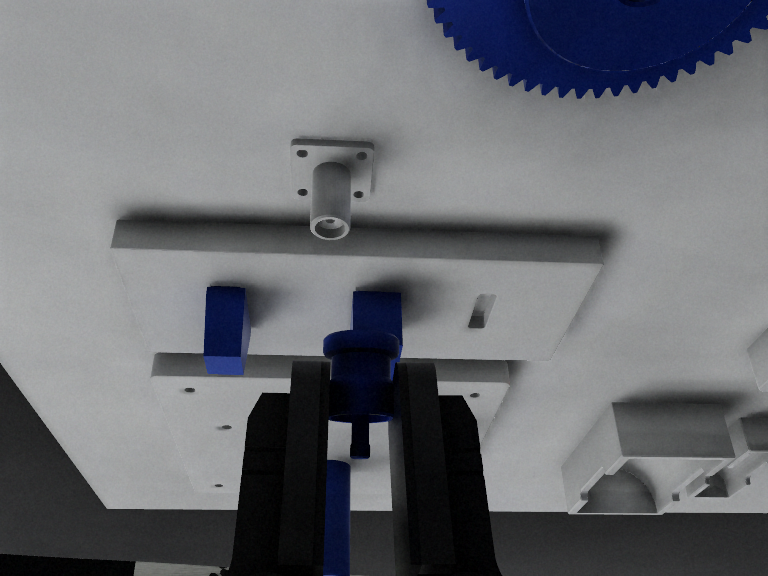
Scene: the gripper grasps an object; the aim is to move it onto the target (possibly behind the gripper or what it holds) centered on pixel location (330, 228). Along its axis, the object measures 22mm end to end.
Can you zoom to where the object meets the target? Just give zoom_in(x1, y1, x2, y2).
zoom_in(140, 156, 560, 576)
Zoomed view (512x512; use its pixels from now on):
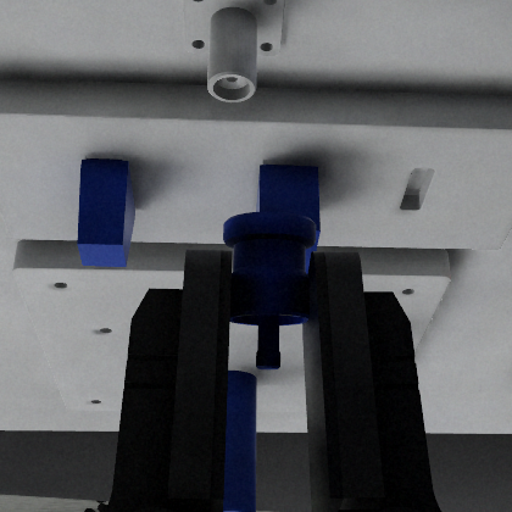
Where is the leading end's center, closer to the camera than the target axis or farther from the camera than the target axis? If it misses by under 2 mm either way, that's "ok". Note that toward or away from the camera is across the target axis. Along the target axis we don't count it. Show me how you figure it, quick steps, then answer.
Leading end at [269, 222], target at [231, 88]
Gap along the axis ≈ 24.0 mm
Pushed straight on, it lands at [269, 100]
Its miss has a component of 11.0 px farther from the camera
Scale that way ≈ 3.58 px/mm
Offset = 11.0 / 3.58 = 3.1 mm
Final answer: Farther
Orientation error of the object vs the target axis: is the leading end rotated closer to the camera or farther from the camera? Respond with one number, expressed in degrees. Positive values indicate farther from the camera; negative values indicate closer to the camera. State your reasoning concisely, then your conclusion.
If it were straight, the object would be seen about 61° from end-on
It's seen about 76° from end-on
Its rear end leans 76 - 61 = 15° farther from the camera, so its leading end points closer to the camera
Final answer: -15
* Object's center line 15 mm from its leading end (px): [268, 318]
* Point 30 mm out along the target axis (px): [227, 247]
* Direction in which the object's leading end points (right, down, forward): [0.00, -0.95, 0.31]
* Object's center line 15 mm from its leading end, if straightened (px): [269, 311]
